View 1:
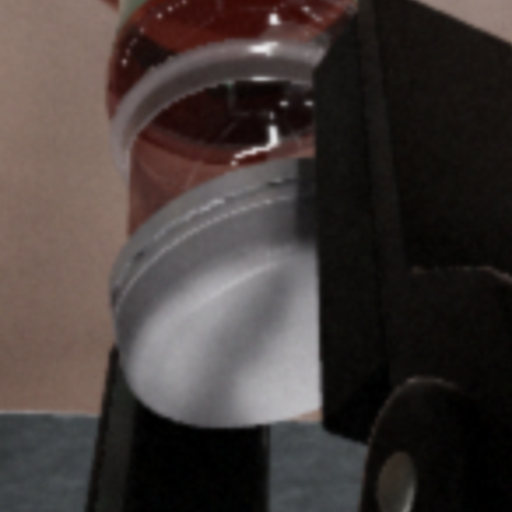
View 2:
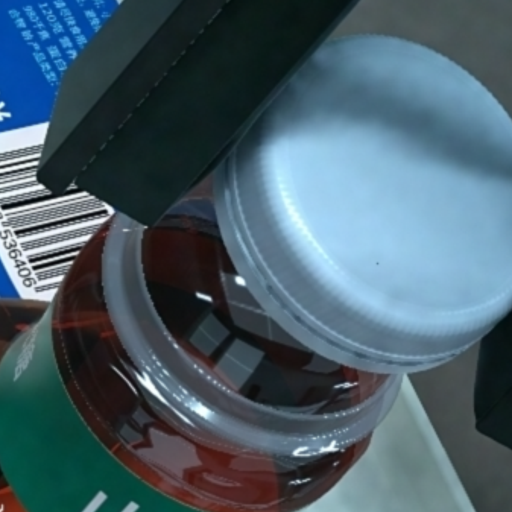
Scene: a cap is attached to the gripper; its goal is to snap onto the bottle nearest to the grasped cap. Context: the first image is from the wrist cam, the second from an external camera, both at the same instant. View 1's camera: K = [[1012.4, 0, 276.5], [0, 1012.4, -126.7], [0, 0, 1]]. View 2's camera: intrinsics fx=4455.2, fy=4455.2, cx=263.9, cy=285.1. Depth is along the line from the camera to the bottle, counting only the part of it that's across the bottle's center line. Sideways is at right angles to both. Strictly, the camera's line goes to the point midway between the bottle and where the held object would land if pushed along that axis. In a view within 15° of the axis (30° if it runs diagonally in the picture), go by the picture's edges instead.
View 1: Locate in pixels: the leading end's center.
(265, 259)
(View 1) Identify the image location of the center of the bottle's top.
(258, 227)
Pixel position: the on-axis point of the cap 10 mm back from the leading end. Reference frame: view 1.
(285, 332)
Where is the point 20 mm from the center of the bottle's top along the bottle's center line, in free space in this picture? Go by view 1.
(269, 373)
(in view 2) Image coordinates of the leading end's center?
(360, 218)
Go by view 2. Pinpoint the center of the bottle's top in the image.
(308, 245)
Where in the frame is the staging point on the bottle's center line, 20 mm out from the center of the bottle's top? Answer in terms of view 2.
(386, 153)
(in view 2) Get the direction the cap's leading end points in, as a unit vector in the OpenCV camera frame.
[-0.48, 0.38, 0.79]
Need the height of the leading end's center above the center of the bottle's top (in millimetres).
7
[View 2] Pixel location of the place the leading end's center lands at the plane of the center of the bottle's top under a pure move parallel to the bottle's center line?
(333, 249)
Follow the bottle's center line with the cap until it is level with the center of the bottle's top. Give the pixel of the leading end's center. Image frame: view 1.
(261, 211)
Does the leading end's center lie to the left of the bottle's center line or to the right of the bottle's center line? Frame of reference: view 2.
right
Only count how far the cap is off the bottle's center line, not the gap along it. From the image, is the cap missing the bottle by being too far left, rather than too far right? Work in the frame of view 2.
No
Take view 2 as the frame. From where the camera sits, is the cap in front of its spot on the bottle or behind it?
behind
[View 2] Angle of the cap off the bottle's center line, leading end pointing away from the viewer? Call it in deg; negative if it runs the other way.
+7
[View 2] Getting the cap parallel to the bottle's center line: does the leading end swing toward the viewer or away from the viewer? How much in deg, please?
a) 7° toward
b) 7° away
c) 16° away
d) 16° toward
a
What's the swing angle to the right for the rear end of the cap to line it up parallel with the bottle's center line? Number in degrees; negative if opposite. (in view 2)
-7
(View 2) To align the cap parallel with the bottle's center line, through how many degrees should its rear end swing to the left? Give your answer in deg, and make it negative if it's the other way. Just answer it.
+7
